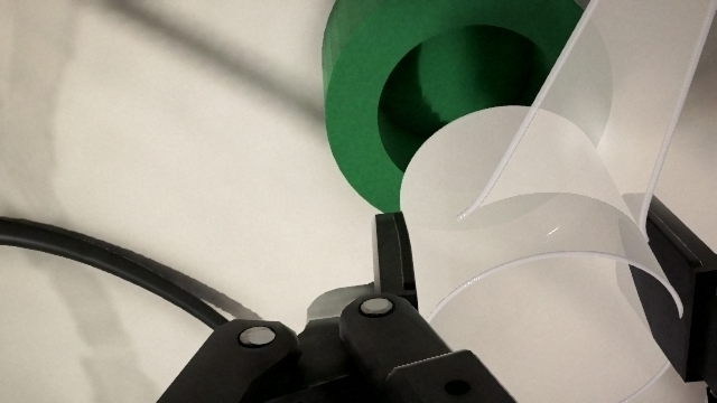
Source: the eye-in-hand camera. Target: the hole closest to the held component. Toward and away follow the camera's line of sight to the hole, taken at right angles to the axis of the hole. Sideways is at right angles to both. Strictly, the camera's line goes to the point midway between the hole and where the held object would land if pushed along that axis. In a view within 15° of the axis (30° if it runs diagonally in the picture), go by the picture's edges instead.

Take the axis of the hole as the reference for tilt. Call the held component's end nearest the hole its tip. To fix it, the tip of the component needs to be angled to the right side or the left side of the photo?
It needs to be angled to the left side.

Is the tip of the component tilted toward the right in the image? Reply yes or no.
yes

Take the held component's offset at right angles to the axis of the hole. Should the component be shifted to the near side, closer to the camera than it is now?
Yes

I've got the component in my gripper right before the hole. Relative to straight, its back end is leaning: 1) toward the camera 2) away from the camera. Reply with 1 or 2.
2

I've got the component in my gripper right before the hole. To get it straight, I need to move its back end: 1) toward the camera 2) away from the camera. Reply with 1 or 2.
1
